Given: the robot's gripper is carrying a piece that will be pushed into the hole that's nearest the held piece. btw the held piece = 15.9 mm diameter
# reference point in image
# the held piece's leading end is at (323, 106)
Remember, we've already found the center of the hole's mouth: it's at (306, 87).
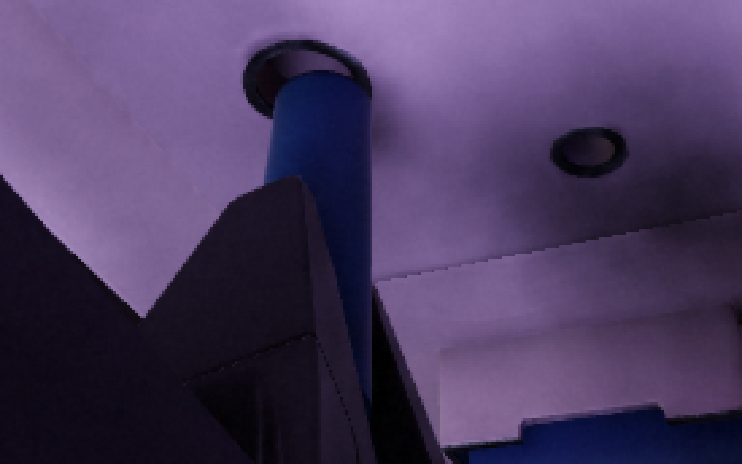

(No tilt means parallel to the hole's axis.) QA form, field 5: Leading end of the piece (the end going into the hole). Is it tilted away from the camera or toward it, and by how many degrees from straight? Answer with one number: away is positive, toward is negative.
7°
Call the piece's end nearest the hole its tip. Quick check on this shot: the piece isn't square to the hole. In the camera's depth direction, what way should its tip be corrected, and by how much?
Toward the camera, 7°
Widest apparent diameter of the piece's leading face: 97 px
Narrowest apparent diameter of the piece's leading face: 74 px
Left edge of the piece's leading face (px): (275, 100)
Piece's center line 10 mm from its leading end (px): (320, 152)
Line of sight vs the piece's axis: 43°
